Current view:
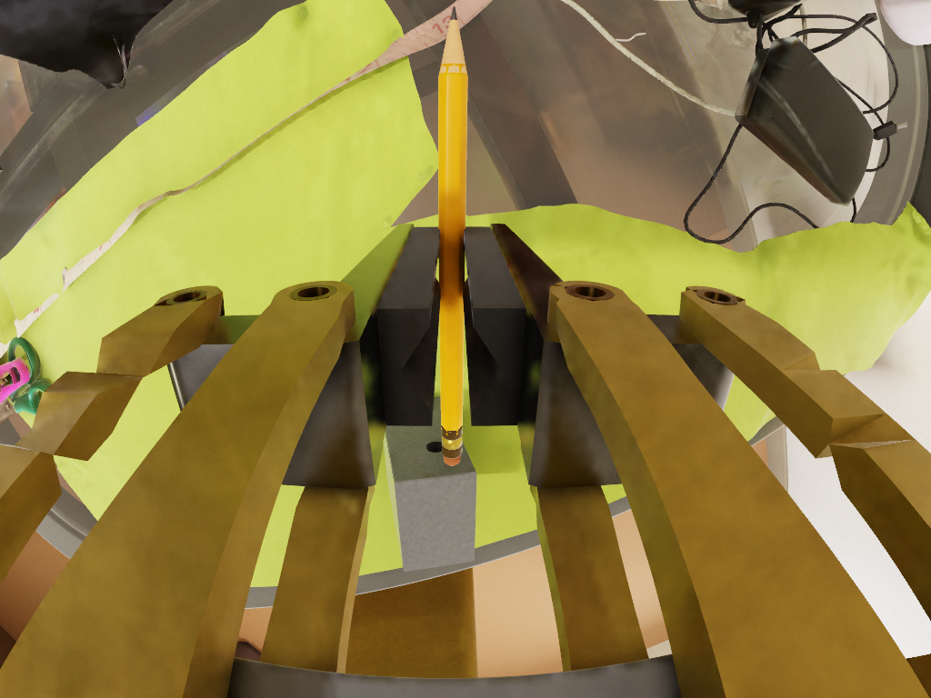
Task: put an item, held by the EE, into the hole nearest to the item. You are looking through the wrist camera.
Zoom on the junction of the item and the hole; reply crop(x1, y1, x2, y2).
crop(360, 370, 570, 580)
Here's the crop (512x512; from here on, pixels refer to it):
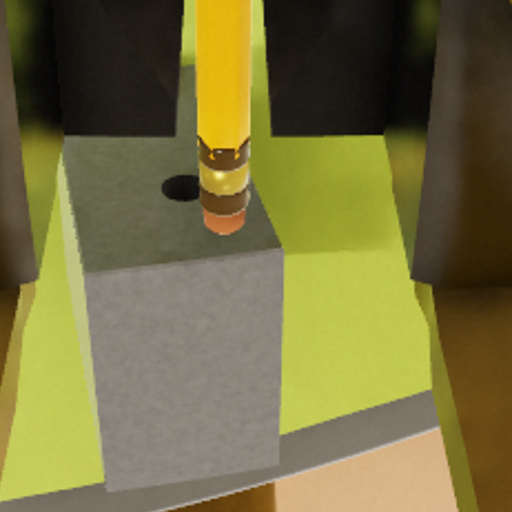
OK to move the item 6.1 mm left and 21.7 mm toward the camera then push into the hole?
Not yet. That move goes the wrong way. Swing the item's tail end 9° away from the camera, pivoting on its leading end. Shift the item 6.1 mm left and 21.7 mm away from the camera. Then slide it straight in.
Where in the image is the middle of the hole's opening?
(185, 187)
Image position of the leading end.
(224, 225)
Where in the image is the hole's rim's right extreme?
(209, 187)
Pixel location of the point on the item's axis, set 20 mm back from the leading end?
(223, 122)
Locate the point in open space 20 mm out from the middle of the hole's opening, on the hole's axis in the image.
(182, 84)
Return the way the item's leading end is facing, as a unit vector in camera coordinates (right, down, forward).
[-0.01, 0.87, 0.50]
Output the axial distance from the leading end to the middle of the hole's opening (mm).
7.4 mm
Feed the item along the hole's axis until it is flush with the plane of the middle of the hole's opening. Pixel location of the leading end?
(224, 264)
